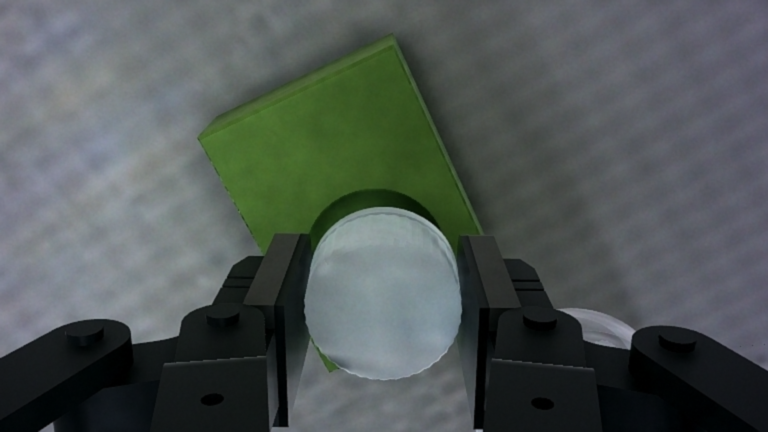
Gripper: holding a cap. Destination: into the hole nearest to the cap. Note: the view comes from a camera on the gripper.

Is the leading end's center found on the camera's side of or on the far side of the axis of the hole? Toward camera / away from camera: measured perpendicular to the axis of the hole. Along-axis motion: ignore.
camera's side
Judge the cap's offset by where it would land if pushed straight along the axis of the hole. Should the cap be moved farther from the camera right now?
Yes
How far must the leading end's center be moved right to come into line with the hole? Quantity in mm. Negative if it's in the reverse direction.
-2
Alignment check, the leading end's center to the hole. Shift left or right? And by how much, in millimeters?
left, 2 mm
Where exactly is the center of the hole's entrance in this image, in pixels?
[375, 256]
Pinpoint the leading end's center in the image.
[383, 277]
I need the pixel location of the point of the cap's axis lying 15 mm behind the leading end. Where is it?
[381, 310]
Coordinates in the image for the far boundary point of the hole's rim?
[374, 320]
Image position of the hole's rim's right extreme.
[446, 257]
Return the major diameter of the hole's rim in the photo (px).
140 px
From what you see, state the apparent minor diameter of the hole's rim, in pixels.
131 px
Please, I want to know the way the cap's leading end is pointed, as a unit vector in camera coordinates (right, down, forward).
[0.03, -0.35, 0.94]
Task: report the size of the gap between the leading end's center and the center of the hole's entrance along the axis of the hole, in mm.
36 mm
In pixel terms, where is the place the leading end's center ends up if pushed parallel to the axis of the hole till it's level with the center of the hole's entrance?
[384, 217]
